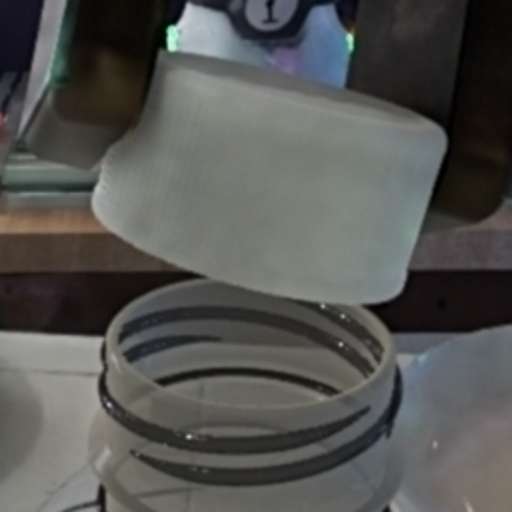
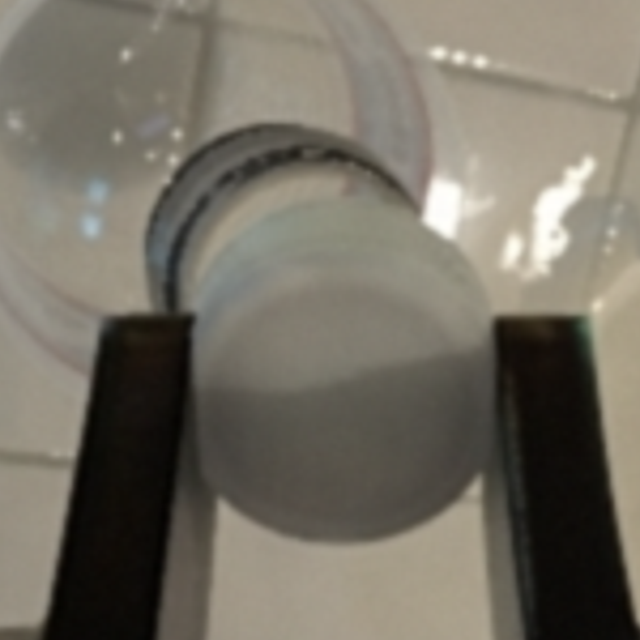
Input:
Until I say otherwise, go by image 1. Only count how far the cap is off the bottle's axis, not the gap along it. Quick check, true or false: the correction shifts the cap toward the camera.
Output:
True
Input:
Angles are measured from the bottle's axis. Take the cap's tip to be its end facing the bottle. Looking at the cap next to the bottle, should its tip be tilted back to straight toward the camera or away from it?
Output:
Its tip should be tilted back away from the camera.
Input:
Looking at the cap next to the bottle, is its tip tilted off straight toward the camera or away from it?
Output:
Its tip is tilted off toward the camera.
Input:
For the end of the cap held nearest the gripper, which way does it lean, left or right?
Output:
right
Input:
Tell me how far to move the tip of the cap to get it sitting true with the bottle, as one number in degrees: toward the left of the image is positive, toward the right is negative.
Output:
-13°
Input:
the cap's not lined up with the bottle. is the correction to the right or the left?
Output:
to the right
